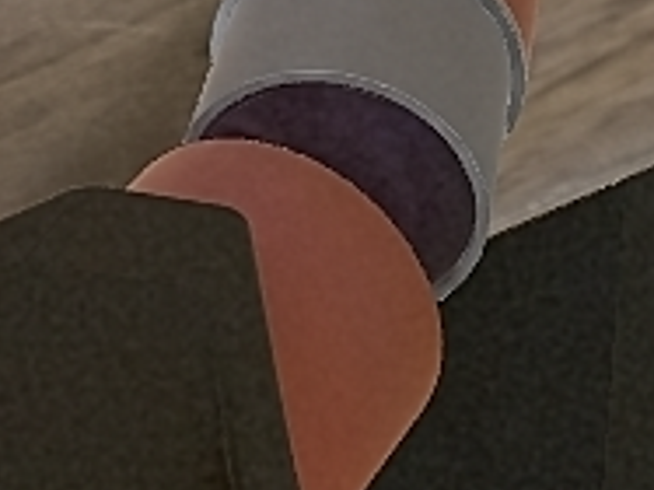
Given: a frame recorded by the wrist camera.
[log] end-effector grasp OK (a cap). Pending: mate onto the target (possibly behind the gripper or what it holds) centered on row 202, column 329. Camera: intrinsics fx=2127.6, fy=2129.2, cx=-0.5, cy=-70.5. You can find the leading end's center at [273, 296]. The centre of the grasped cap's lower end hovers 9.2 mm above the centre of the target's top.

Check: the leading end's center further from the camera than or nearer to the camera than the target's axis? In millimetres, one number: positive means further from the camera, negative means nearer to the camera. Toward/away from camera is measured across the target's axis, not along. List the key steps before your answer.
Leading end at [273, 296], target at [329, 202]
Gap along the axis ≈ 9.2 mm
Pushed straight on, it lands at [294, 221]
Its miss has a component of 28.4 px further from the camera
Scale that way ≈ 9.9 px/mm
Offset = 28.4 / 9.9 = 2.9 mm
Final answer: 2.9
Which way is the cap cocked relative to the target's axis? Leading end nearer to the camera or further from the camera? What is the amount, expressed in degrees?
further, 1°
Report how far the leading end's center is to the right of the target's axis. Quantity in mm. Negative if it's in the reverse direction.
-2.2
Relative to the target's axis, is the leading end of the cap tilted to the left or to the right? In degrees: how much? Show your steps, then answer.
Leading end at [273, 296]
10 mm back along its center line: [212, 369]
If it were straight, that would be at [248, 387]
The difference has a component of 39.7 px to the left
At about 14.1 px/mm, that's 39.7 / 14.1 = 2.8 mm
Its back end leans asin(2.8 / 10) = 16° that way, so its leading end points to the right
Final answer: right, 16°
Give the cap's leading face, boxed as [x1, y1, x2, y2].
[117, 137, 443, 448]
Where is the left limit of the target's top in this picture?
[176, 158]
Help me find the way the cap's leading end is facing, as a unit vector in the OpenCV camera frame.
[0.54, -0.39, 0.74]
